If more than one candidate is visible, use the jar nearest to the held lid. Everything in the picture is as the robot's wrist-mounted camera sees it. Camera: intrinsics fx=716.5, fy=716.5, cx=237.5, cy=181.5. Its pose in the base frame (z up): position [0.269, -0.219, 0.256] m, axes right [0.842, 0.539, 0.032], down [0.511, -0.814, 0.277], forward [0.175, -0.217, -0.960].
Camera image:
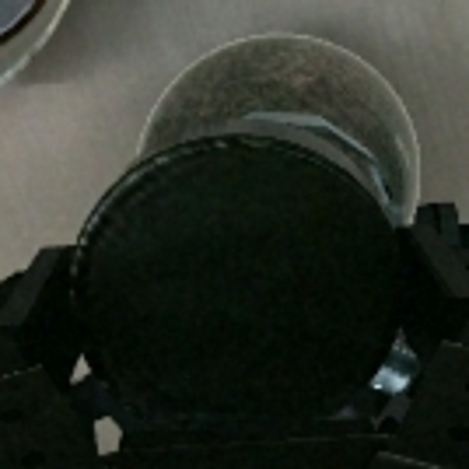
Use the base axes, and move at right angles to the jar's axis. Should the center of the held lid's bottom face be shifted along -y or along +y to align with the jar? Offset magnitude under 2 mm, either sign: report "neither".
+y

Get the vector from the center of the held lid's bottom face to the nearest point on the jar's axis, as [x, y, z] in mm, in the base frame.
[10.1, 4.0, 0.0]

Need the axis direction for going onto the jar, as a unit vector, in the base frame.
[0.00, 0.00, -1.00]

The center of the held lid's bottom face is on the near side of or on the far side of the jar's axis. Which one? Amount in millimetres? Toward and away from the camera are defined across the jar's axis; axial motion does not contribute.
Near side, 3.8 mm

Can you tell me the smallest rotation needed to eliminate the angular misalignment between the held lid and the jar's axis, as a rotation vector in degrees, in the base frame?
[0, 0, 0]
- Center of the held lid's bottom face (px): (241, 267)
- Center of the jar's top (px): (280, 242)
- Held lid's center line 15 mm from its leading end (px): (243, 296)
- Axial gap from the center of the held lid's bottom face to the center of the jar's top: 20.8 mm
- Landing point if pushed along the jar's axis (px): (238, 234)
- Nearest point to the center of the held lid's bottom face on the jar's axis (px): (289, 275)
